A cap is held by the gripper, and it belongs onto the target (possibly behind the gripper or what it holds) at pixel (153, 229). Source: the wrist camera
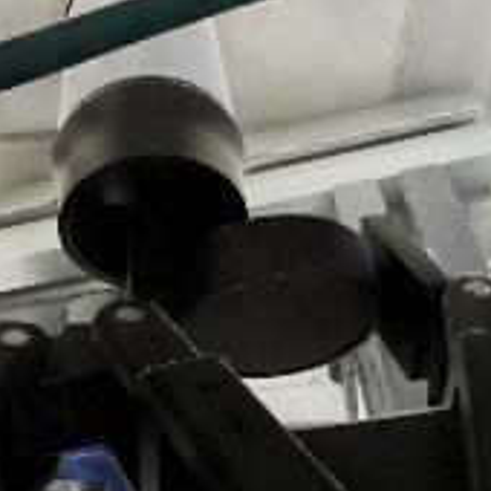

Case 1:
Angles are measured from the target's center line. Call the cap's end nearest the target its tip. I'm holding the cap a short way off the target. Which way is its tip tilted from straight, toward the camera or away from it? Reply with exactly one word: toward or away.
toward
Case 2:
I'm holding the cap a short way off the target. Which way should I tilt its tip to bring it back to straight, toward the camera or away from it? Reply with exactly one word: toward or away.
away
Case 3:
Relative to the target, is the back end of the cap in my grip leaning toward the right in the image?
No
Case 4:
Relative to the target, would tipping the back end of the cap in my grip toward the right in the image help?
Yes
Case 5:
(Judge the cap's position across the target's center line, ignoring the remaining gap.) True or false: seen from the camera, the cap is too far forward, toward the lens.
False
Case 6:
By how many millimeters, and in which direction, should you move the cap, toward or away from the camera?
13.5 mm toward the camera
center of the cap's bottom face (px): (268, 277)
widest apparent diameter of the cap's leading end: 208 px
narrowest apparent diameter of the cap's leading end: 112 px
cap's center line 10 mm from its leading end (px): (274, 317)
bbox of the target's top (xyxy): [57, 155, 248, 290]
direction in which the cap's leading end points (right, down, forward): [-0.02, -0.76, 0.65]
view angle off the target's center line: 45.2°
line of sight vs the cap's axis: 57.8°
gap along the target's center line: 6.3 mm
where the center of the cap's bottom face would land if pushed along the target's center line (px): (264, 255)
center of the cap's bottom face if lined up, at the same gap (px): (154, 250)
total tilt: 8.2°
